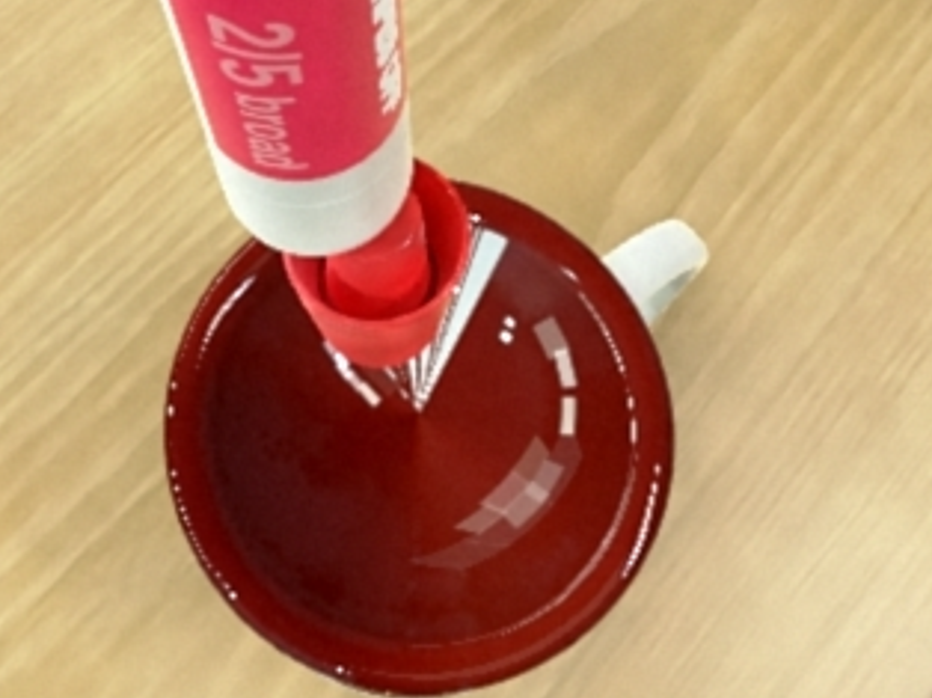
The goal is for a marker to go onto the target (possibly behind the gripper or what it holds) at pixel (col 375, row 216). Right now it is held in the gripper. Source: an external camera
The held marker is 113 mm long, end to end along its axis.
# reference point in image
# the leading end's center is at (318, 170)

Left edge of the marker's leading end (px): (225, 182)
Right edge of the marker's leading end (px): (411, 158)
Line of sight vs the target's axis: 20°
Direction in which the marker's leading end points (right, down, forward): [0.04, 0.48, 0.88]
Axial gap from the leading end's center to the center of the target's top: 1.6 mm
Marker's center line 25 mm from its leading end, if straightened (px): (299, 54)
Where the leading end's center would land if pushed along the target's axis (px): (319, 176)

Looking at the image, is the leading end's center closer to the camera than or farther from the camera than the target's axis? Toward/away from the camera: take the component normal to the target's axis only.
Farther

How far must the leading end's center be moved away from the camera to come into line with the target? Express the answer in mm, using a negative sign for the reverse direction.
-4.9

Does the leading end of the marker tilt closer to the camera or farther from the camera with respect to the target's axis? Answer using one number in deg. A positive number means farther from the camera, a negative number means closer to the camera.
-3

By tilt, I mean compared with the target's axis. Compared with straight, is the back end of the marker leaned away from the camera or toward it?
Away from the camera
